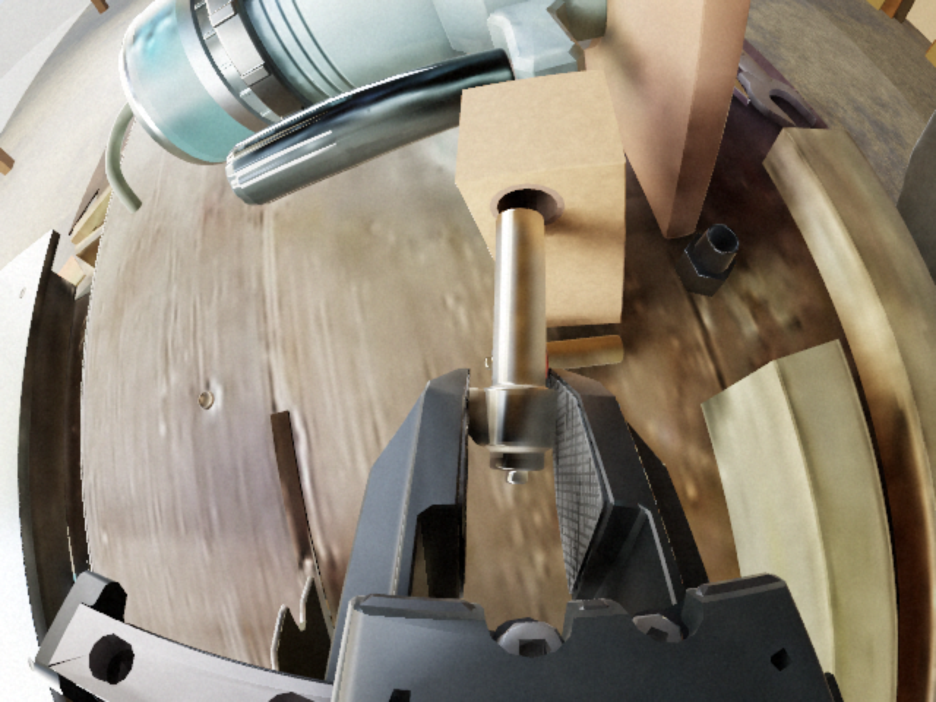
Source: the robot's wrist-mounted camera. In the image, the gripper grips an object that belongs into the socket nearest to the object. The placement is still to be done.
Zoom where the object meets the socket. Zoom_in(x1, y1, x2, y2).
zoom_in(400, 120, 680, 400)
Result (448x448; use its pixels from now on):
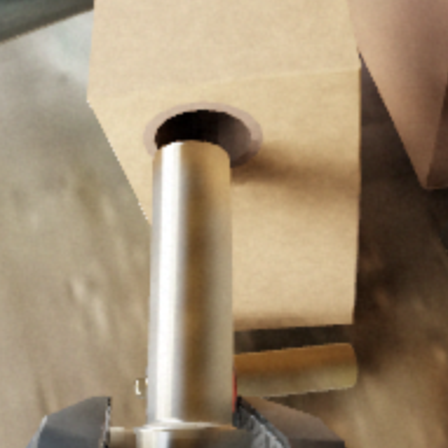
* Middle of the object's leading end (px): (191, 157)
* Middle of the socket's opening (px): (203, 139)
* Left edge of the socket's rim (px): (153, 140)
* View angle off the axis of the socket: 53 degrees
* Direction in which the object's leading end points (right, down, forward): [0.04, -0.98, 0.21]
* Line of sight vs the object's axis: 61 degrees
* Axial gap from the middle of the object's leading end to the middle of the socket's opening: 1.8 mm
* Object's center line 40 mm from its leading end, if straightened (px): (192, 406)
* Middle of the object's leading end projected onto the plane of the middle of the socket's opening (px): (191, 149)
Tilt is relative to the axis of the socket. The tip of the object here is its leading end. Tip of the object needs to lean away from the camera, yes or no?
Yes
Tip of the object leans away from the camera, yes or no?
No
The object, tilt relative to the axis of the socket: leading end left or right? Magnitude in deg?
Right, 1 degree
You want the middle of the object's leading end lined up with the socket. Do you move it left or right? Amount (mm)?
Right, 1.9 mm
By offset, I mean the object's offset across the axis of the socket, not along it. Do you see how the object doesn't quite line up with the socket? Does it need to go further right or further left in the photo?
It needs to go further right.
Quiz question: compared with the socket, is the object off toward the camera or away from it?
Away from it
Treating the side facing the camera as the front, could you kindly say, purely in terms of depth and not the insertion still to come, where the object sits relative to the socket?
Behind it
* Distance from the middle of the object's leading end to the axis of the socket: 3.0 mm
